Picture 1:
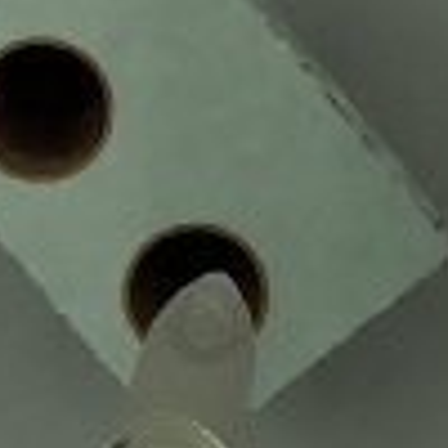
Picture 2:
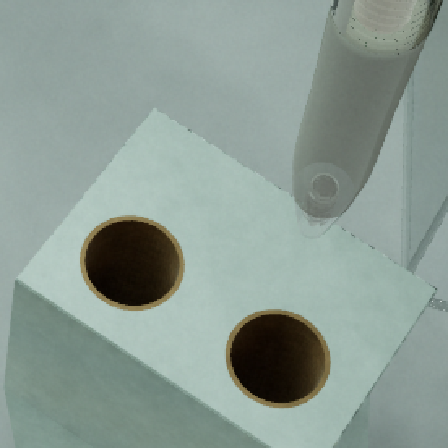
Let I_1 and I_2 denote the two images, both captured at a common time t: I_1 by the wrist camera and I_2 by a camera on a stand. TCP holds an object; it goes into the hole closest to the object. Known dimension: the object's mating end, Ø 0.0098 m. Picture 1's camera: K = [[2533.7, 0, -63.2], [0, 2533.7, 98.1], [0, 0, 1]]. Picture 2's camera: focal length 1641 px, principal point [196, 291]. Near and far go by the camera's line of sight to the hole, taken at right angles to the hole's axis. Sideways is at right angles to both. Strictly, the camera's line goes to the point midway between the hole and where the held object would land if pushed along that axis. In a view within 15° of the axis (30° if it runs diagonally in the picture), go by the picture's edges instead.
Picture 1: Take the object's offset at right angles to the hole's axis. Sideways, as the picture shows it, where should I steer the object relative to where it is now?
Further left
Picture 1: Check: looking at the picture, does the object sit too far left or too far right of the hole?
Too far right
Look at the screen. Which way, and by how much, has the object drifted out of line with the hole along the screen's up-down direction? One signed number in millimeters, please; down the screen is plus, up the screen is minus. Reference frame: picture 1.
-7.0 mm
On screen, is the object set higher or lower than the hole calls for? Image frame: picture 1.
higher
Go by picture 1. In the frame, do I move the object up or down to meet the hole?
down
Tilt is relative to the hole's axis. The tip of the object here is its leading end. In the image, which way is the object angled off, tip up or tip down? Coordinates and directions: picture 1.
Tip up
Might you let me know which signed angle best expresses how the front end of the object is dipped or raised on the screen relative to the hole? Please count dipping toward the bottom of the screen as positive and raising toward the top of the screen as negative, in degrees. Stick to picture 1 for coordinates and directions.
-2.4°
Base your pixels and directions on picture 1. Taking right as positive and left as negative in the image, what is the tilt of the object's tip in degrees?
5.5°
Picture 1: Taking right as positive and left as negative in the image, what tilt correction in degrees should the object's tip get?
-5.5°
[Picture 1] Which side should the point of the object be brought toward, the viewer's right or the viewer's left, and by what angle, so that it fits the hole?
The viewer's left, 5.5°
